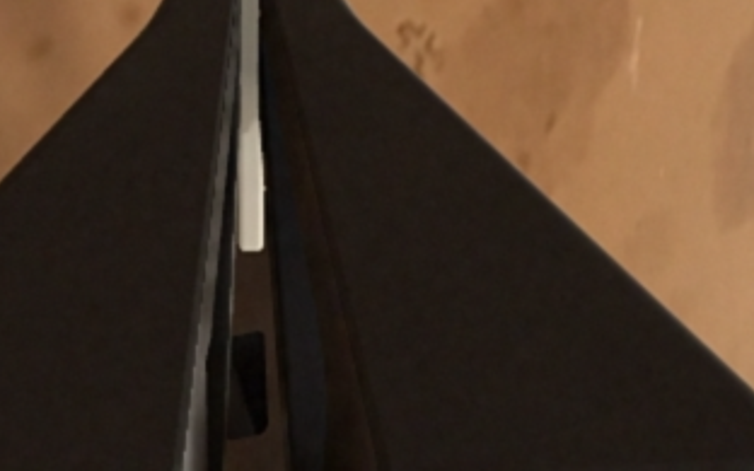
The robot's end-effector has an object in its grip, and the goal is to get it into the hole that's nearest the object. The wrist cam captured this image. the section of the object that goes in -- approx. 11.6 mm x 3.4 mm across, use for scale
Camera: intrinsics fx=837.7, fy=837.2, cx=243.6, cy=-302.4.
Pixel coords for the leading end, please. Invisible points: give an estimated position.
[250, 215]

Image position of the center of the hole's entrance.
[245, 382]

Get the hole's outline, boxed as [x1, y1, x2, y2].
[224, 329, 268, 442]

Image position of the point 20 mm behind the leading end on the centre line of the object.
[250, 104]

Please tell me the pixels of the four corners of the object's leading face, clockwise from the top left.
[238, 181], [260, 181], [263, 253], [238, 253]

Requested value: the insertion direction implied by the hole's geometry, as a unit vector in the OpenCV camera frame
[0.25, 0.94, 0.22]

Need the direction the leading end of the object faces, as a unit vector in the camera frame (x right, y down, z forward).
[0.00, 0.95, 0.31]

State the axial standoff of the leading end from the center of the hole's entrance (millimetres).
18 mm

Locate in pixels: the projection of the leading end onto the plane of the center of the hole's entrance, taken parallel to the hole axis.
[280, 313]

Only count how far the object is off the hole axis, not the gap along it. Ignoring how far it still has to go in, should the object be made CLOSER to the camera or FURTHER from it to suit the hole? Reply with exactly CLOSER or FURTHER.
CLOSER

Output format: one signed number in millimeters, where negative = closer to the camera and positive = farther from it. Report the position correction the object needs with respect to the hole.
-7

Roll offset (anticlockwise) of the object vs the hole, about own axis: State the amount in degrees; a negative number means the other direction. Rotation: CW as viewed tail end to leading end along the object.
-1

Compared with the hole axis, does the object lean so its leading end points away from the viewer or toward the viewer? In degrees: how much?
away, 9 degrees

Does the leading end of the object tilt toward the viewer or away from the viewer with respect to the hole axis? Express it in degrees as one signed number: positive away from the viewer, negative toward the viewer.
9

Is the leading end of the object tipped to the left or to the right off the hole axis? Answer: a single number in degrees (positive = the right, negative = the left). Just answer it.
-13

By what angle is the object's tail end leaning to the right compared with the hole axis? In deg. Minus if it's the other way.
13
